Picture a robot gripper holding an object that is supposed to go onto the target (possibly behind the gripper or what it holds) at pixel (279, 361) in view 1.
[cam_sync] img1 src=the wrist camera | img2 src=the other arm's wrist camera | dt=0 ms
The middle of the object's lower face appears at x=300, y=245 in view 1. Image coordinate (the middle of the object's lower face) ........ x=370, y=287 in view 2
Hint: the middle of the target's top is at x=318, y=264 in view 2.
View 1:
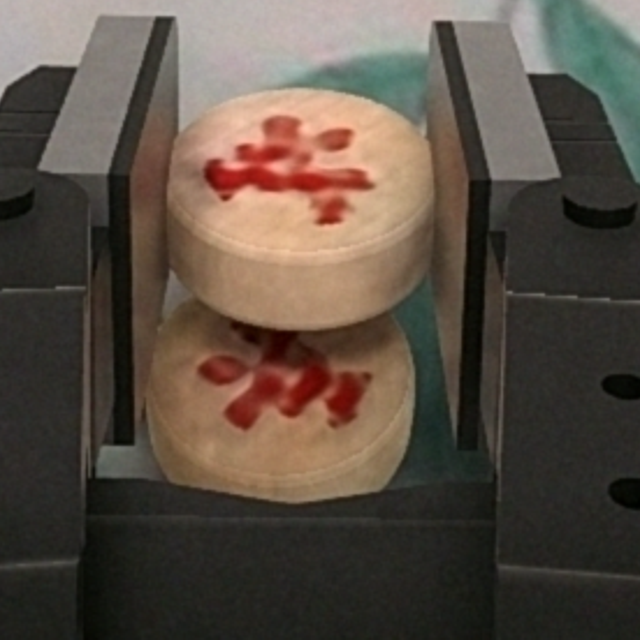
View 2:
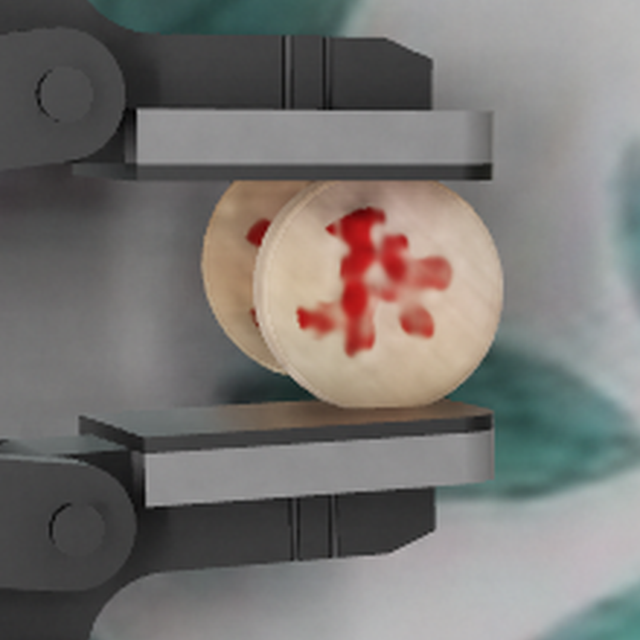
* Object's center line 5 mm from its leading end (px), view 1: x=301, y=201
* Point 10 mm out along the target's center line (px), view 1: x=279, y=289
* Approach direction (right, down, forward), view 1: [-0.01, 0.77, 0.64]
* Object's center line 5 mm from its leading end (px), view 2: x=378, y=290
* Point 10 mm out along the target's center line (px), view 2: x=316, y=269
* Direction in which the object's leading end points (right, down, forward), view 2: [-0.19, -0.17, 0.97]
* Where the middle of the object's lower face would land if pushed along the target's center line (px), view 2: x=371, y=281
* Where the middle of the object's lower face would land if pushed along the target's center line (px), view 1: x=300, y=313
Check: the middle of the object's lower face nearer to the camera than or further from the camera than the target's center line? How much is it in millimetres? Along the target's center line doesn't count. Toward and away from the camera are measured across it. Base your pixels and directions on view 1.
Further, 6 mm
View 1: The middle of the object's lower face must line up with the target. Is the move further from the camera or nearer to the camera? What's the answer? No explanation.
Nearer
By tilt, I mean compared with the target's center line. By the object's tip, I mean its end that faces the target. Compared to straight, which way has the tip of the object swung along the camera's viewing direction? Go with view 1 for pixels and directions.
Toward the camera
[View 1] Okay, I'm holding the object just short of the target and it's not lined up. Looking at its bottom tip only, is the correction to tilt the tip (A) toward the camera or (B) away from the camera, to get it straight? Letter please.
B
